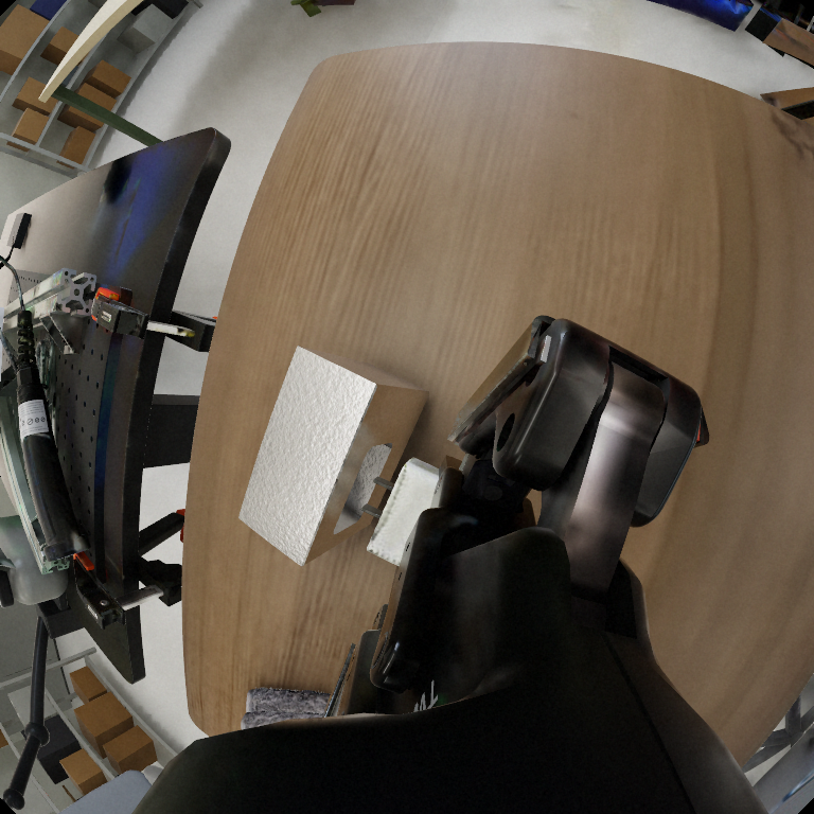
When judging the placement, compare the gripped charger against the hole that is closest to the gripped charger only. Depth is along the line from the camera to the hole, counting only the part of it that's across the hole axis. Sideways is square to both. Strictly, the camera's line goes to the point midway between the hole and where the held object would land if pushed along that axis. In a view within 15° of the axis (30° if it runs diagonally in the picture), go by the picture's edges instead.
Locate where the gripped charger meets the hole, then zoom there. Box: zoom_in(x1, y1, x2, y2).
zoom_in(260, 380, 430, 550)
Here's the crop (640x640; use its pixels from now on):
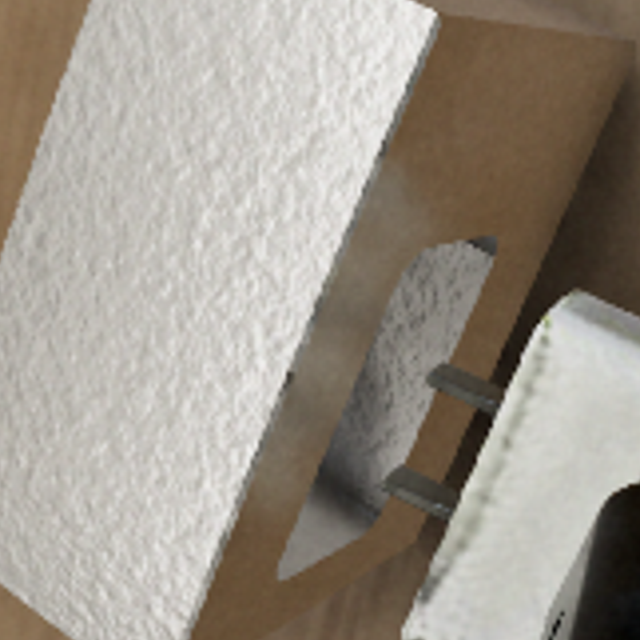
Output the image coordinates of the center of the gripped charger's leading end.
(411, 424)
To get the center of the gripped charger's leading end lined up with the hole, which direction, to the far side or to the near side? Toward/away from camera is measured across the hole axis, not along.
Far side
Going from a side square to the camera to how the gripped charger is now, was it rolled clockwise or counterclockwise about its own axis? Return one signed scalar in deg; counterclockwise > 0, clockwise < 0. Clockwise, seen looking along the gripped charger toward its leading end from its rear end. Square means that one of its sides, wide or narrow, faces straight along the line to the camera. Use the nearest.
20
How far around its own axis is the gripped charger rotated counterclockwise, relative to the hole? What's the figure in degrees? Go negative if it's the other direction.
-2
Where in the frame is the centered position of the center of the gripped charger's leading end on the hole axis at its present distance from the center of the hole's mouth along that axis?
(435, 432)
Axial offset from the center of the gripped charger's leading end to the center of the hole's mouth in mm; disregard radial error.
6.0 mm
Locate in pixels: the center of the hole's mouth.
(390, 406)
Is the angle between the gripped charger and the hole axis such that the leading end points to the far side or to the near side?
Near side
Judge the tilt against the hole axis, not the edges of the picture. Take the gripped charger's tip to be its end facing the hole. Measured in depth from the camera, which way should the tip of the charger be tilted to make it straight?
Away from the camera
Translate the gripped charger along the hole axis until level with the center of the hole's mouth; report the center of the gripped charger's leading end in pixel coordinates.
(364, 396)
